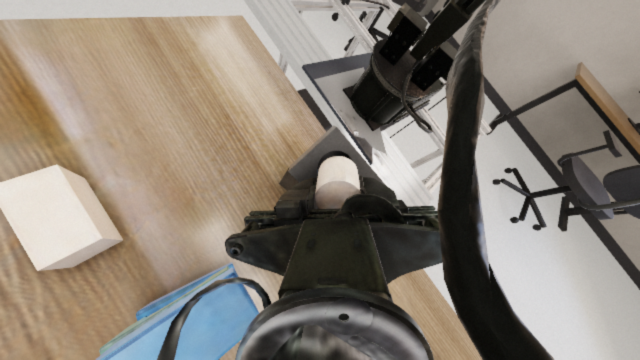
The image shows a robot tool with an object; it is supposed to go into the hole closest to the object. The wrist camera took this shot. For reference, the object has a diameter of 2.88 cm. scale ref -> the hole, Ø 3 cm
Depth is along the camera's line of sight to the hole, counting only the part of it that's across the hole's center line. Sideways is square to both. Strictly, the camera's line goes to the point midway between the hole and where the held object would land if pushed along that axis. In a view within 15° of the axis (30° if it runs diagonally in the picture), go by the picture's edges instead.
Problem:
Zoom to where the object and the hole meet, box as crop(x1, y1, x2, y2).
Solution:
crop(290, 140, 390, 240)
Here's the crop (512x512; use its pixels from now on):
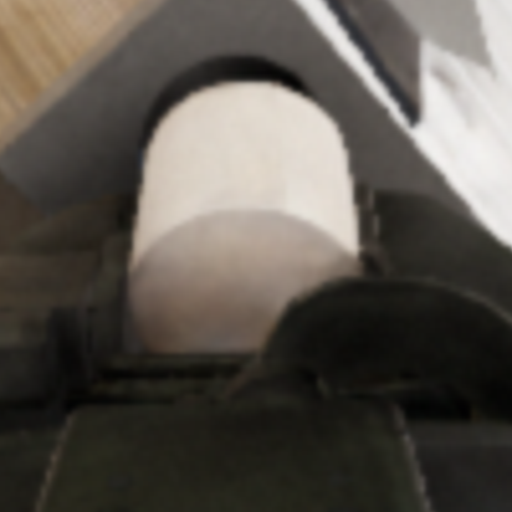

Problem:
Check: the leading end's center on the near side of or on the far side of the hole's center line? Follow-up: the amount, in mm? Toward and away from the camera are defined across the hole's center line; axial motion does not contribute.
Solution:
near side, 0.6 mm

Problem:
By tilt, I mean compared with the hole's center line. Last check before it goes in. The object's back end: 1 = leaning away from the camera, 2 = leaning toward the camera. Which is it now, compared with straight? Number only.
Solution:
1

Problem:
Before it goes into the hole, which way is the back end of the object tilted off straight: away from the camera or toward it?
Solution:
The back end is tilted 11° away from the camera.

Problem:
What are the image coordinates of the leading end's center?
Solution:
(245, 169)

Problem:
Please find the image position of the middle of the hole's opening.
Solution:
(234, 149)

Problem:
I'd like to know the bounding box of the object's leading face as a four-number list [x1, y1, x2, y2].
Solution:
[146, 80, 346, 249]

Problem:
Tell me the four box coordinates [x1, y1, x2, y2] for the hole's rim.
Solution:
[139, 54, 328, 238]

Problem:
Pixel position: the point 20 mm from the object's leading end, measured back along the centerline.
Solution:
(246, 252)

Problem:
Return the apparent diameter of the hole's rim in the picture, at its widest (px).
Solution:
191 px

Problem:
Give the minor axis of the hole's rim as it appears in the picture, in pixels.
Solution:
180 px

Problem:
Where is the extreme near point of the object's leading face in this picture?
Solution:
(202, 89)

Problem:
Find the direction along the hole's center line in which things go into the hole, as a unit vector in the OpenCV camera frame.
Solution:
[-0.04, -0.32, 0.95]

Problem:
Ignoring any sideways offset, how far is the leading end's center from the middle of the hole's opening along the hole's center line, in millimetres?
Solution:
Hard to tell from this far: roughly 0 to 17 mm. A closer look would settle it.

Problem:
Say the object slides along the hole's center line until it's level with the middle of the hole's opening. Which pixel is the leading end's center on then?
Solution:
(234, 145)

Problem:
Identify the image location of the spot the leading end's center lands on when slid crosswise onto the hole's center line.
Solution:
(246, 173)
